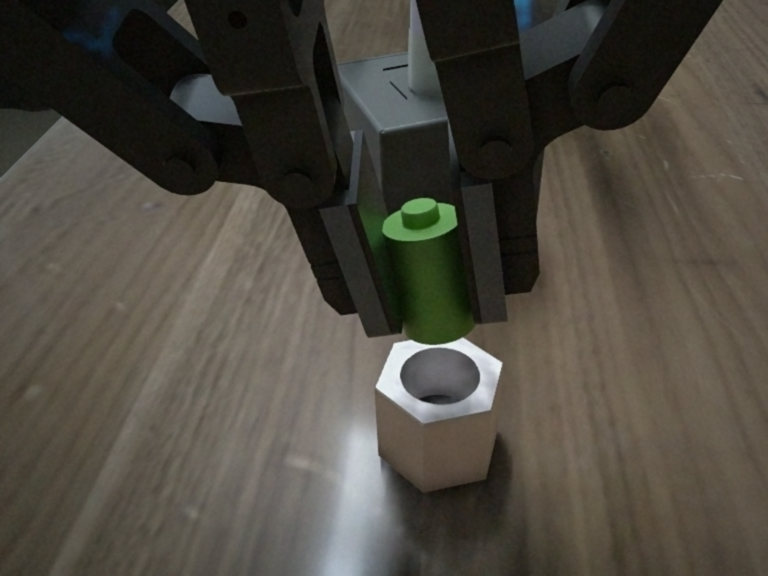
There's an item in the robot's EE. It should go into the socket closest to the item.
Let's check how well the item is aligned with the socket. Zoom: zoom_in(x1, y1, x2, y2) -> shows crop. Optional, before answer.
zoom_in(300, 120, 660, 480)
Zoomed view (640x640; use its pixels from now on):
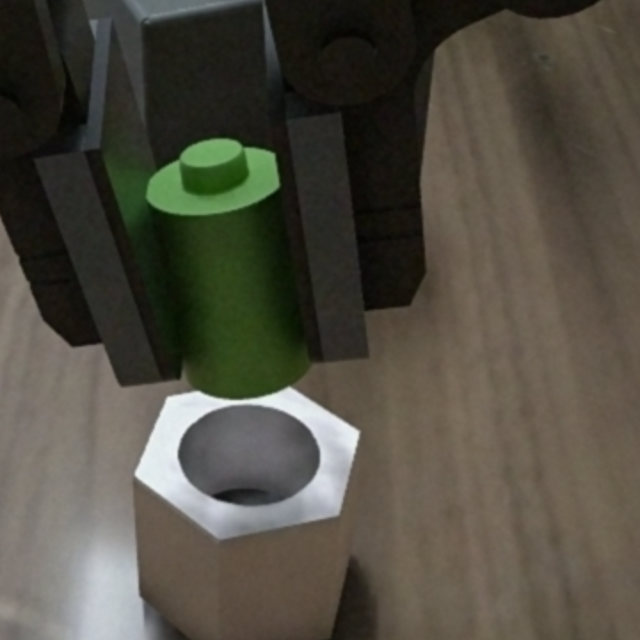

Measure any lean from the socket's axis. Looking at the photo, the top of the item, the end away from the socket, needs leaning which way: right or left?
right

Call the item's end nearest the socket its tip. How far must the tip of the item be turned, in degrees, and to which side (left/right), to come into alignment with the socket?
9.5 degrees, left

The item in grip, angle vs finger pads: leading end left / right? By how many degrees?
0.4° left

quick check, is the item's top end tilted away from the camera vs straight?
yes

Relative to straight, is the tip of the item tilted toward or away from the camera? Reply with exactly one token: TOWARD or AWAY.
TOWARD

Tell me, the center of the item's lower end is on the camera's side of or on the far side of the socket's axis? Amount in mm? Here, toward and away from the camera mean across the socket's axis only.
5.2 mm to the camera's side

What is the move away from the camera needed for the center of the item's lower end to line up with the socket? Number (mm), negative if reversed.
5.2
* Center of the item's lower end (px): [249, 361]
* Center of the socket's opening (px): [248, 453]
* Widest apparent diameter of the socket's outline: 143 px
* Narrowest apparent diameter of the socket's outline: 101 px
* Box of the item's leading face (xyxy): [183, 324, 316, 400]
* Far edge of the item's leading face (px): [251, 324]
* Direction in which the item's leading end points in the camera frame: [0.19, 0.84, 0.50]
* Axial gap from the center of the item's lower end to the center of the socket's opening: 20.9 mm
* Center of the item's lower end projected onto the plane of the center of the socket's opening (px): [247, 481]
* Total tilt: 11.9°
